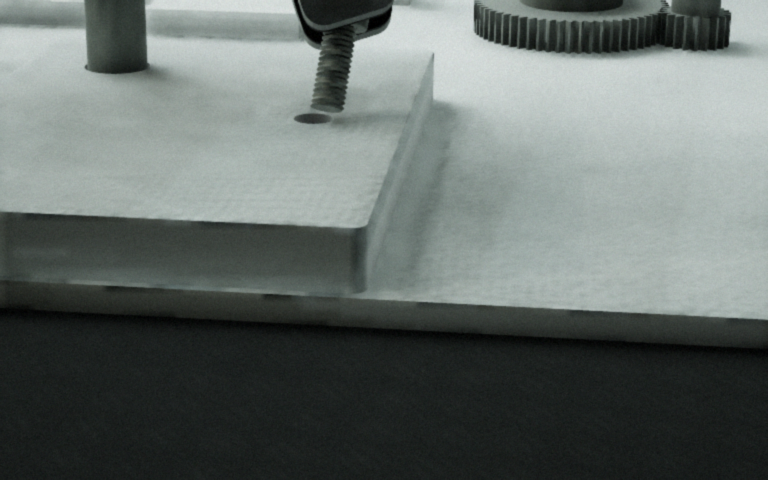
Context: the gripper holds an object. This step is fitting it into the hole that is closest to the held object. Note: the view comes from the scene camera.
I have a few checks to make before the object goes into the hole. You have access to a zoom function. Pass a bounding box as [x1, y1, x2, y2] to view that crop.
[230, 0, 400, 170]
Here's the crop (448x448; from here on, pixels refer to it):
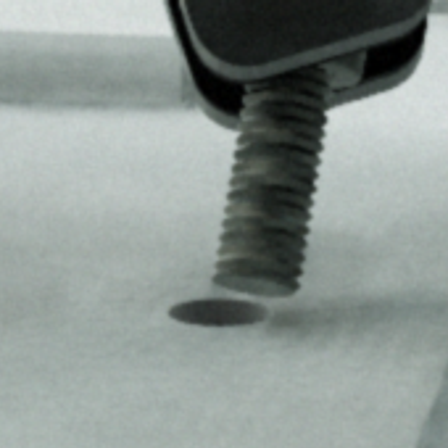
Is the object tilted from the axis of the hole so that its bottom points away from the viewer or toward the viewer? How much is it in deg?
Toward, 27°
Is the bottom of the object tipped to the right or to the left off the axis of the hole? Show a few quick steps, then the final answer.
Bottom at (255, 286)
10 mm back along its center line: (274, 177)
If it were straight, that would be at (255, 176)
The difference has a component of 19.1 px to the right
At about 11.34 px/mm, that's 19.1 / 11.34 = 1.7 mm
Its tail end leans asin(1.7 / 10) = 10° that way, so its bottom points to the left
So: Left
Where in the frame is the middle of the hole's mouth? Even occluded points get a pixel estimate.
(220, 311)
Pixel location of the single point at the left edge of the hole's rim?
(169, 311)
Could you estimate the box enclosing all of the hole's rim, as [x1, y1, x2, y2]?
[169, 298, 270, 325]
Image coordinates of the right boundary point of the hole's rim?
(271, 311)
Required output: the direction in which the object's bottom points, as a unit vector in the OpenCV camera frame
[-0.16, 0.98, -0.13]
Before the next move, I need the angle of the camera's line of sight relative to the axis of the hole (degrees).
74°
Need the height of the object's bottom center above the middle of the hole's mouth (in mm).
2.6 mm
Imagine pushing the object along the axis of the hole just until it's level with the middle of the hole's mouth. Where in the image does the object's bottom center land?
(255, 315)
